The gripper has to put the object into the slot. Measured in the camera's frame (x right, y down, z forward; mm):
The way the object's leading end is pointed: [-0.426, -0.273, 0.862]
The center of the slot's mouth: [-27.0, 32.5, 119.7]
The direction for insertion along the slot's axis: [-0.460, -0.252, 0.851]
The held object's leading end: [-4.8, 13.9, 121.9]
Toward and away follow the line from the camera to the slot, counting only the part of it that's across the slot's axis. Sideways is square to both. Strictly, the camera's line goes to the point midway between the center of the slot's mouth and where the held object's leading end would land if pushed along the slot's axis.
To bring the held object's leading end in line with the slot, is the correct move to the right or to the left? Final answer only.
left
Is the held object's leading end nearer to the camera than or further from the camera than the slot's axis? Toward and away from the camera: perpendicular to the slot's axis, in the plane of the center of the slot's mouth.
nearer
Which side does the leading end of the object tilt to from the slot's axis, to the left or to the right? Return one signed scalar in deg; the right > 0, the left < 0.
2
